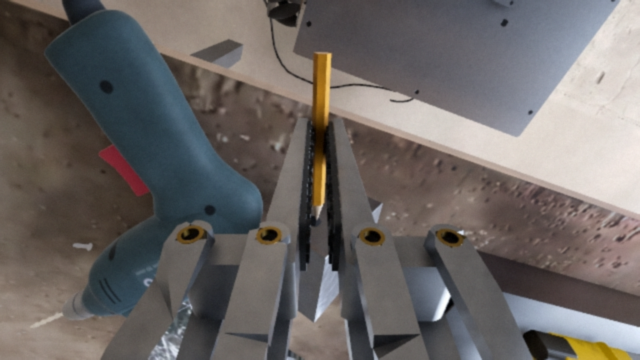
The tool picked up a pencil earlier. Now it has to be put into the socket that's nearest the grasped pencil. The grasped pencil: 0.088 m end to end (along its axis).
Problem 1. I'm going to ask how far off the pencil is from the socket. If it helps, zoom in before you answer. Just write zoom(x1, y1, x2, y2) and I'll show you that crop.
zoom(270, 160, 370, 260)
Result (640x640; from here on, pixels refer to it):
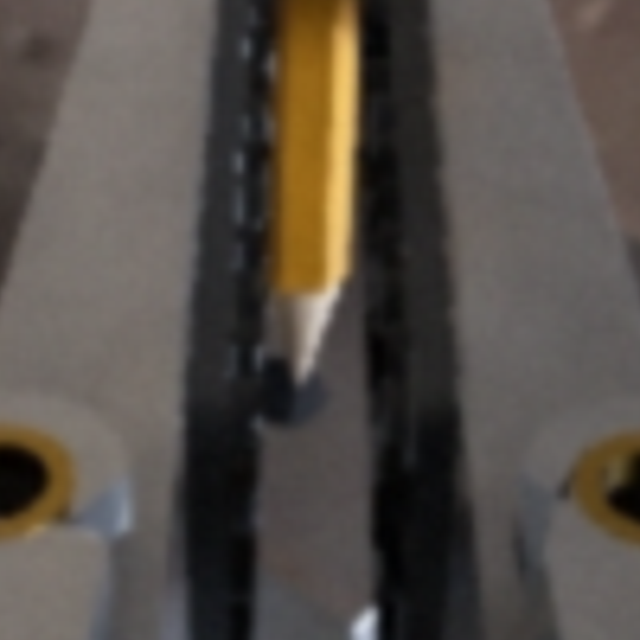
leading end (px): (298, 384)
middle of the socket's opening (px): (268, 389)
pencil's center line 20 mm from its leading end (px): (305, 191)
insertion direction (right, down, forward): [-0.12, 0.85, 0.51]
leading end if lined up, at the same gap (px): (272, 364)
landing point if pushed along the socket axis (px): (295, 409)
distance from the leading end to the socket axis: 3.5 mm
